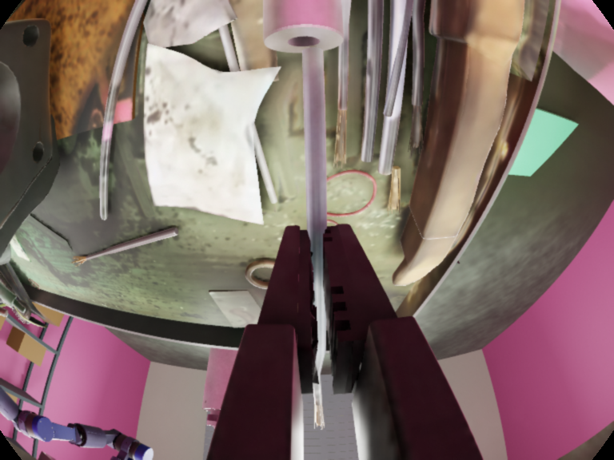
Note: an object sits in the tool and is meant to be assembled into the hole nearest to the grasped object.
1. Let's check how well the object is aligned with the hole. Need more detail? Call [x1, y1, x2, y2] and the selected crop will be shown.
[210, 10, 370, 170]
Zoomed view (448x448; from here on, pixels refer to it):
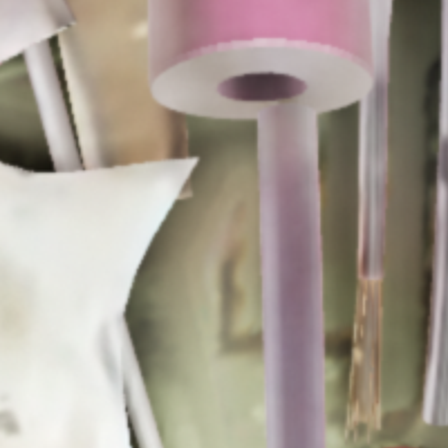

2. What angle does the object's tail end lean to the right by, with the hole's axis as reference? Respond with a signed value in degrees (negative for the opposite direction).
0

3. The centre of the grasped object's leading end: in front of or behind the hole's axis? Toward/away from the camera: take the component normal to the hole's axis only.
Behind

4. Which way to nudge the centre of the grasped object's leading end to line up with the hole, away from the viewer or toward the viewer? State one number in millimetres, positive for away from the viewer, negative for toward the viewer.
-1.6
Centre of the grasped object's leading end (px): (286,112)
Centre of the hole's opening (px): (261,87)
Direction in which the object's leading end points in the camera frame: [-0.03, -0.93, -0.36]
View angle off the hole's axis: 69°
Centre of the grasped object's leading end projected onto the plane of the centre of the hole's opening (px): (285,93)
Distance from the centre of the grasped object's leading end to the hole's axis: 2.5 mm
